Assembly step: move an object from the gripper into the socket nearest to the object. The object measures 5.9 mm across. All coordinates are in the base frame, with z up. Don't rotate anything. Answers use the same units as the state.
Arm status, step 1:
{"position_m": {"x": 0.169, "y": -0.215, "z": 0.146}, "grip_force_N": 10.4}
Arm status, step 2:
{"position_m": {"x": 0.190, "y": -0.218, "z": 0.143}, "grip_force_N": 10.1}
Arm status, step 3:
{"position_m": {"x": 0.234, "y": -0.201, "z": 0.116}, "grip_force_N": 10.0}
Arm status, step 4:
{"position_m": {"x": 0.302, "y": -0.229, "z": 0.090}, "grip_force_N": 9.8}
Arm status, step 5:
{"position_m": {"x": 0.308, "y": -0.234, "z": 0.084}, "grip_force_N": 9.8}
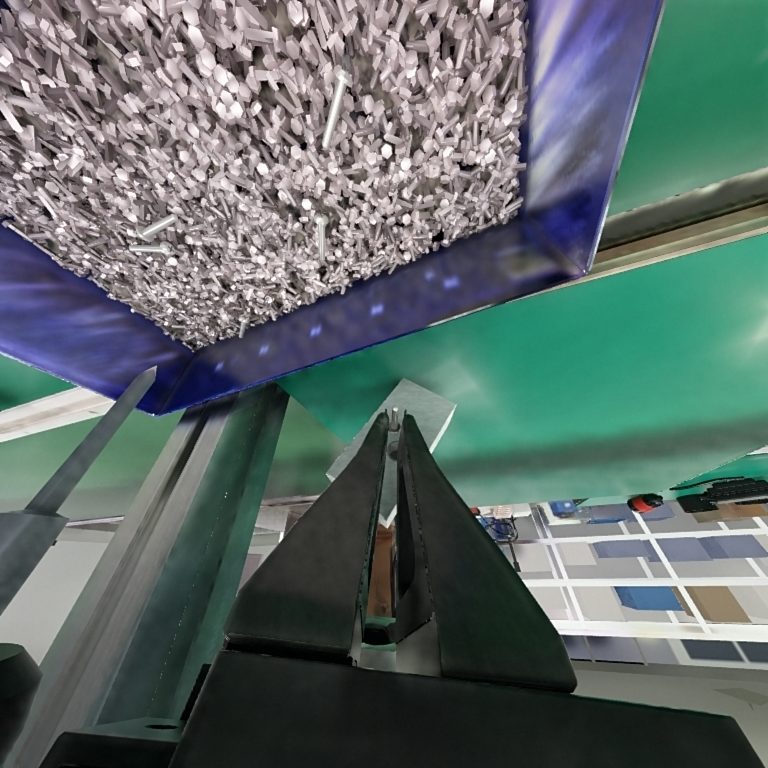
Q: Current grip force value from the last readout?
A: 9.8 N
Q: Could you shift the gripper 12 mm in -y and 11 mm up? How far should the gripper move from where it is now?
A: {"x": 0.000, "y": -0.012, "z": 0.011}
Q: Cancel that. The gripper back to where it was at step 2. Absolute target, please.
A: {"x": 0.190, "y": -0.218, "z": 0.143}
